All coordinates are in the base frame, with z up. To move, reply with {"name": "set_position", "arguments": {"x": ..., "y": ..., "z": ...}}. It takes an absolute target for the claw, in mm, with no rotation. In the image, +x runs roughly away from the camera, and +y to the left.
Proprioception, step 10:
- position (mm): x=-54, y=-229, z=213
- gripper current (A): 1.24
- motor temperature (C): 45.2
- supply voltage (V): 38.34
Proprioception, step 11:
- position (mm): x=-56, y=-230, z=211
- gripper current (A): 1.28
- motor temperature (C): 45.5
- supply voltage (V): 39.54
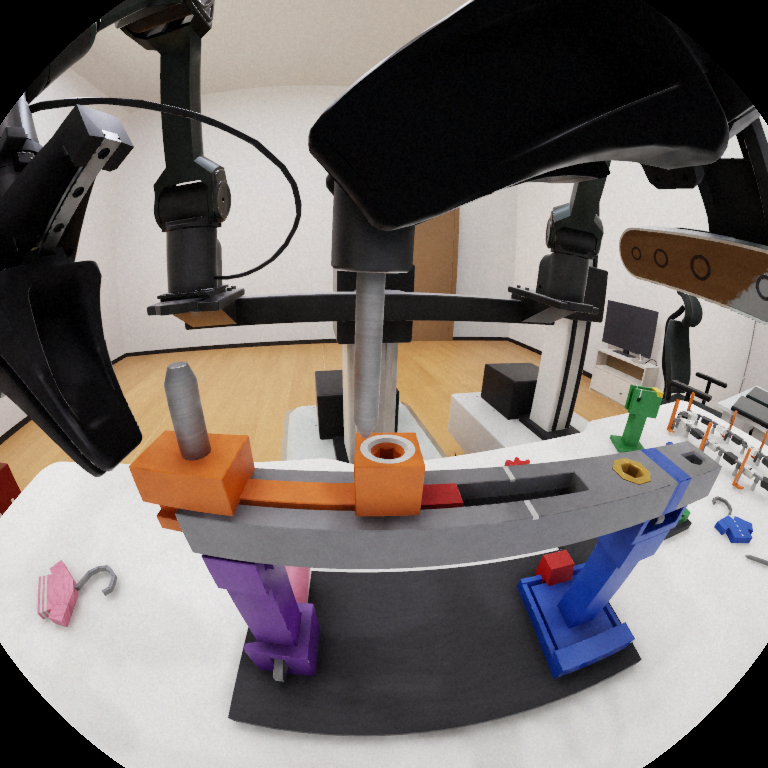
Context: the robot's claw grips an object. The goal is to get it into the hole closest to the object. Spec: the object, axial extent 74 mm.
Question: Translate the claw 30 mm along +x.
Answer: {"name": "set_position", "arguments": {"x": -26, "y": -230, "z": 211}}
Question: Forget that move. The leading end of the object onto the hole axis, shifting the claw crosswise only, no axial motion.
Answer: {"name": "set_position", "arguments": {"x": -52, "y": -236, "z": 211}}
